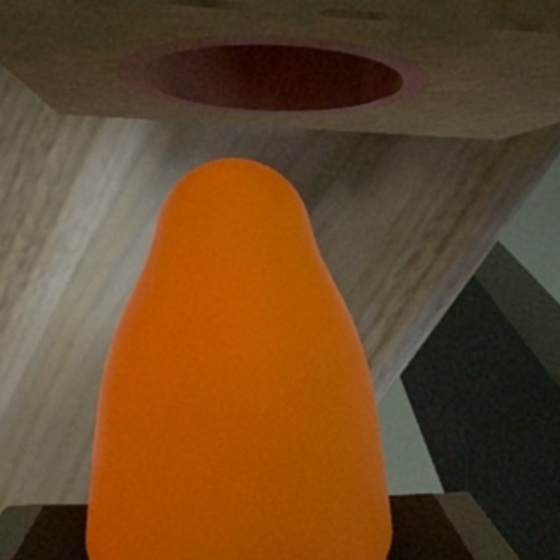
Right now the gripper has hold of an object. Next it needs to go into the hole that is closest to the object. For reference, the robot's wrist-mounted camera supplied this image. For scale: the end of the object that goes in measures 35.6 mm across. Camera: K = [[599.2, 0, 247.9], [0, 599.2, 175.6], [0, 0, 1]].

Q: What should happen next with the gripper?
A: Tilt the object's rear end 4° left and 4° to the far side, pivoting on its leading end. Shift the object 5.1 mm right and 1.7 mm to the far side. Then push it straight in.
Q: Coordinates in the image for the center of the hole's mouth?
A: [270, 84]
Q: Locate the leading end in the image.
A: [231, 159]
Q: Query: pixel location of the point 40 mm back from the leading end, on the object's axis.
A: [238, 466]
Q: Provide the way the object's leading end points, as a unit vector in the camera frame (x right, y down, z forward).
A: [-0.03, -0.99, 0.16]
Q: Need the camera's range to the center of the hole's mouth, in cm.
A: 8.7 cm
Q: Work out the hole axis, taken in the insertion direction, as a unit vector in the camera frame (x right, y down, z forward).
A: [0.04, -0.99, 0.09]
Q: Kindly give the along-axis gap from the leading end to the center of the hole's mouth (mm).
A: 11.2 mm
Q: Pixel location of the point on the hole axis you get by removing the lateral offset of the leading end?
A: [267, 162]
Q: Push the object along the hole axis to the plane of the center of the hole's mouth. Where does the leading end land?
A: [235, 80]
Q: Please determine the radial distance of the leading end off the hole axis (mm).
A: 5.4 mm
